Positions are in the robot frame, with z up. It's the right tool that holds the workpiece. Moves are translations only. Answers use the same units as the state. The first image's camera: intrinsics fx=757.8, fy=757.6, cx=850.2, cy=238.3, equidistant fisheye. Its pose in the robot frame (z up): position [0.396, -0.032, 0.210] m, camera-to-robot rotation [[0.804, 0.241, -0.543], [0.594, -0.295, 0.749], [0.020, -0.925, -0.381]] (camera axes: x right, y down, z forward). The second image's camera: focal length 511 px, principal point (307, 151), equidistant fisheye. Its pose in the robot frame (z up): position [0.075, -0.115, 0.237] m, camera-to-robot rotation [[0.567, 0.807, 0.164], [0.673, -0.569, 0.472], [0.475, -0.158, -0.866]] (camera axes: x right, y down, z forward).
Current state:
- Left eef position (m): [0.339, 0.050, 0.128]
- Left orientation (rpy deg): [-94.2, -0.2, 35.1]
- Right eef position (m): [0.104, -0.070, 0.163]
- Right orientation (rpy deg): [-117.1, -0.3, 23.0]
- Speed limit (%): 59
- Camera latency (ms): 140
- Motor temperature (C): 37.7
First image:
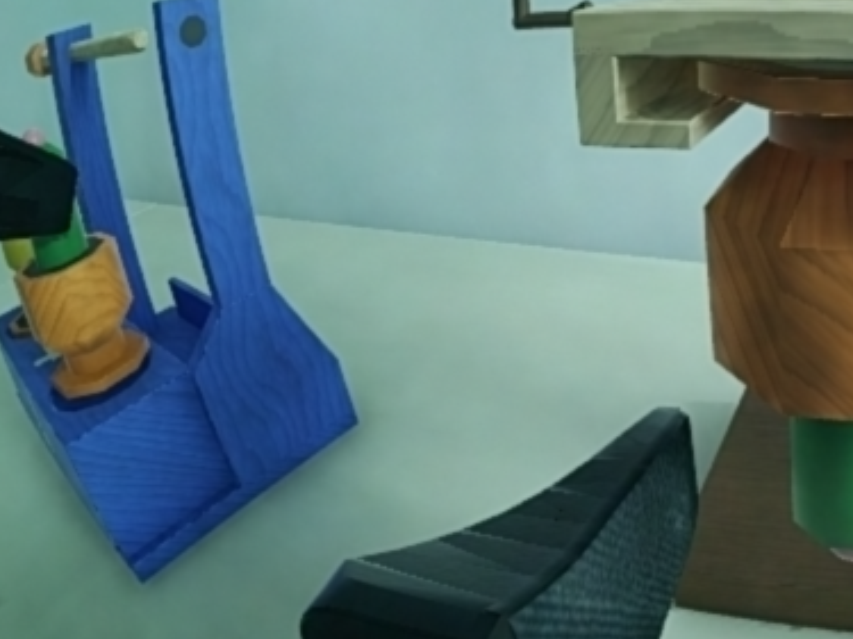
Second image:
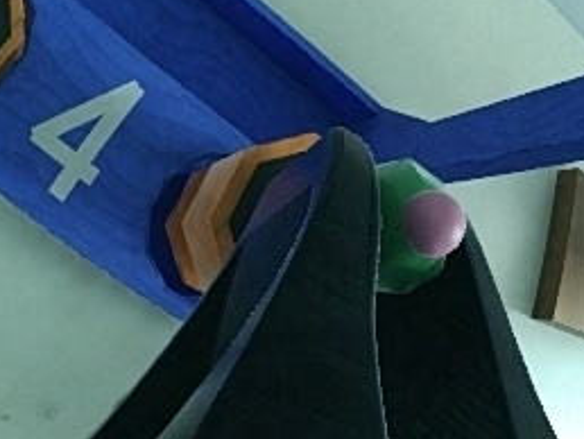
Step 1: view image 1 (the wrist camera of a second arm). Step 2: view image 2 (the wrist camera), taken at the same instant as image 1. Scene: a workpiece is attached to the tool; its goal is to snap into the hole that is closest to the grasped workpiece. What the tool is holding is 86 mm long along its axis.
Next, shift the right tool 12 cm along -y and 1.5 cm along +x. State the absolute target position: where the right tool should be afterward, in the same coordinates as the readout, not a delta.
[0.119, -0.190, 0.163]
